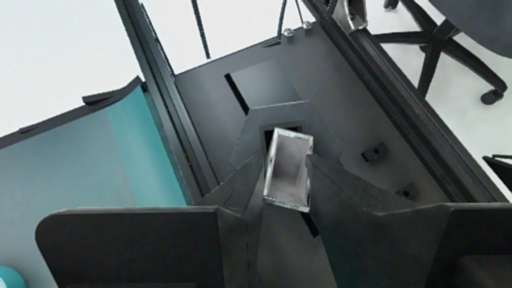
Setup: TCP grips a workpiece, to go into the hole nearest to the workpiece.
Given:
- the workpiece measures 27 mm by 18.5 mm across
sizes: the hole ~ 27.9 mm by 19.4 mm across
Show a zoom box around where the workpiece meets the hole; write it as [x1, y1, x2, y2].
[200, 90, 330, 220]
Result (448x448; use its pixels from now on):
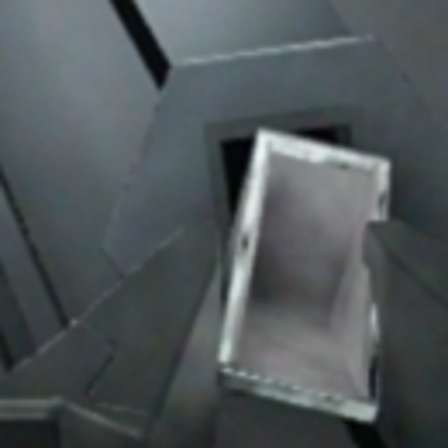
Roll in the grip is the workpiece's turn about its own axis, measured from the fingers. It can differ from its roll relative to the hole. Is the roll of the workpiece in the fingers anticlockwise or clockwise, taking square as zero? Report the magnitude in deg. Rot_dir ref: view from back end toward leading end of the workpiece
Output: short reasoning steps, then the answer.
Across its leading end, its midline runs from (235, 218) to (360, 248)
Square in the fingers, that would run from (233, 234) to (363, 232)
So it's rolled about 15° clockwise
So: Clockwise, 15°
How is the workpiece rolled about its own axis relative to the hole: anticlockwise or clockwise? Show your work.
Across its leading end, its midline runs from (235, 218) to (360, 248)
Matched to the hole, that would run from (233, 241) to (362, 225)
So it's rolled about 22° clockwise
So: Clockwise
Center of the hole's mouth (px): (295, 224)
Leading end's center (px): (298, 233)
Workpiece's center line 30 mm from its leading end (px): (323, 291)
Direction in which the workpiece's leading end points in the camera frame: [0.03, -0.15, 0.99]
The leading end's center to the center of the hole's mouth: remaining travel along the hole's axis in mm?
Can't tell exactly when looking along the axis: roughly 1 to 15 mm. A look from the side would help.
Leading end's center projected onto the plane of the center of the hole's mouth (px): (295, 226)
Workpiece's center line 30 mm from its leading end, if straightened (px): (321, 293)
